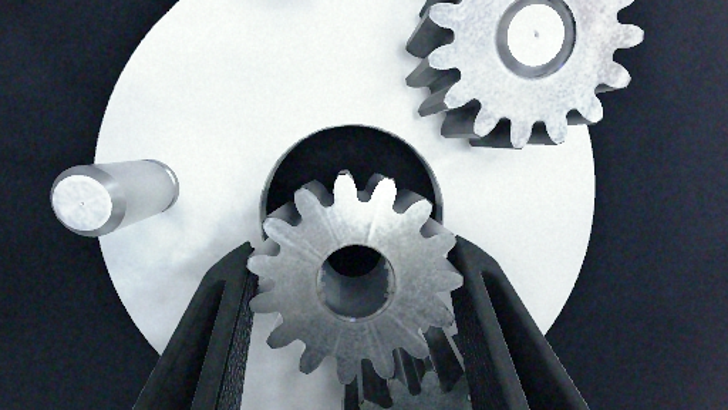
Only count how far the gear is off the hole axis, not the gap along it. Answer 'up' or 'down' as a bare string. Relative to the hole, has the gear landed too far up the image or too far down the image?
down

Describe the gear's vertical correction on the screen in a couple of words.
Move it up

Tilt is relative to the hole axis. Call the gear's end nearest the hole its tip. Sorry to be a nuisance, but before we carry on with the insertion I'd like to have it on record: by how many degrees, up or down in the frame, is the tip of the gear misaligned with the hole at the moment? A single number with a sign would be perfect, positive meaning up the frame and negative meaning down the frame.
-4°

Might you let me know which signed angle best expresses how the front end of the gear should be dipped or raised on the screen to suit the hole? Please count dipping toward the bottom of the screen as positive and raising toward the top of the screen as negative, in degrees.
-4°

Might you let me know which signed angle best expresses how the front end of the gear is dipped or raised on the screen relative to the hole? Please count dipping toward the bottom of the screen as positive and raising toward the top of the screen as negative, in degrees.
+4°
